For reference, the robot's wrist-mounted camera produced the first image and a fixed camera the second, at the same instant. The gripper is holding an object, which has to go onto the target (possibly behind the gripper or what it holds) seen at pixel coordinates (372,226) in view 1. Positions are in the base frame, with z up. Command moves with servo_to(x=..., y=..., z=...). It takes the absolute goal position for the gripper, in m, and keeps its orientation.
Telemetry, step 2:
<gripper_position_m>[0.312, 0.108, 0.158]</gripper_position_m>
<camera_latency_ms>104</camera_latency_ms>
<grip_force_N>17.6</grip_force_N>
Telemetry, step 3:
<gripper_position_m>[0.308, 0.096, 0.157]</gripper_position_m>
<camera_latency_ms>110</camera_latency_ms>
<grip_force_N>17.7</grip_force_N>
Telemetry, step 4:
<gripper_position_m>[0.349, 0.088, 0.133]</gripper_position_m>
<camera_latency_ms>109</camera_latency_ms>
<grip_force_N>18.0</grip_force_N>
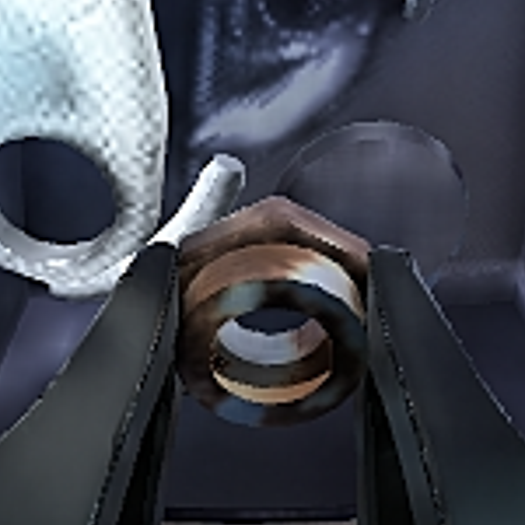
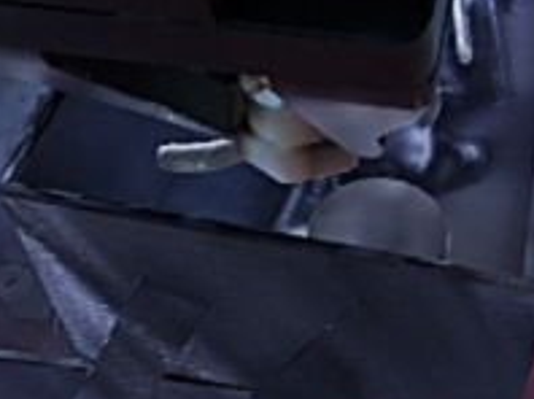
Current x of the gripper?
0.349 m

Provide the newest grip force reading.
18.0 N

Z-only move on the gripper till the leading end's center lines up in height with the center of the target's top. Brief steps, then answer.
Now at [0.349, 0.088, 0.133]
Move by [0.000, 0.000, -0.020]
x: 0.349 + 0.000 = 0.349
y: 0.088 + 0.000 = 0.088
z: 0.133 - 0.020 = 0.113
=> servo_to(x=0.349, y=0.088, z=0.113)

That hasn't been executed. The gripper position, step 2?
[0.312, 0.108, 0.158]
